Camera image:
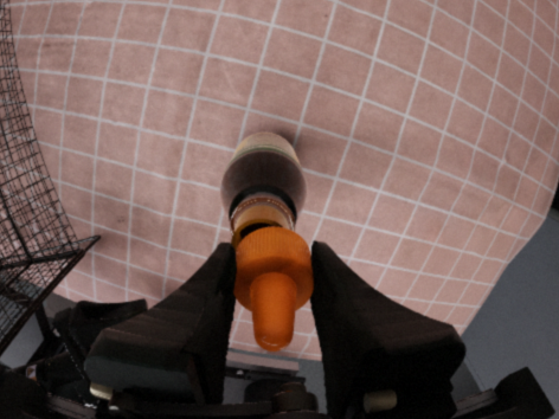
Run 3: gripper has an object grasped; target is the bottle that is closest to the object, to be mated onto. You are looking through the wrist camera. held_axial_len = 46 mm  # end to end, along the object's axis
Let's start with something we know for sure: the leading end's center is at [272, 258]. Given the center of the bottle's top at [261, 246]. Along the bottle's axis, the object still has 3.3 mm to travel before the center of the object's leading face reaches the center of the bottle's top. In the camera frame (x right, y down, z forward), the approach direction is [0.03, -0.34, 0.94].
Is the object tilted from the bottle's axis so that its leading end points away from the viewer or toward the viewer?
Toward
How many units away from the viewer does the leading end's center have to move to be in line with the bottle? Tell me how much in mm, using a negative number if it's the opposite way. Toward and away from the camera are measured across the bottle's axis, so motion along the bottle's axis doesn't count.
-4.3
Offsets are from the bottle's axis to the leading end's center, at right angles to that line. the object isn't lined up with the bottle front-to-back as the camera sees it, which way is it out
back, away from the camera
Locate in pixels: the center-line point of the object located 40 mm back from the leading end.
[274, 332]
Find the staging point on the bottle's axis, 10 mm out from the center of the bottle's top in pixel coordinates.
[260, 258]
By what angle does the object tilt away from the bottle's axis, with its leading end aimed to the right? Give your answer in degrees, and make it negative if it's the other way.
0
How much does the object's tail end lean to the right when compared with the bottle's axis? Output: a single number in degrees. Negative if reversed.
0
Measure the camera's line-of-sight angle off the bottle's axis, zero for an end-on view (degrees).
30°
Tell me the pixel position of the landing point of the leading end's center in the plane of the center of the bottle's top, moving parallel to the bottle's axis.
[272, 254]
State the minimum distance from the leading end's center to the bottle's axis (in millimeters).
6.6 mm
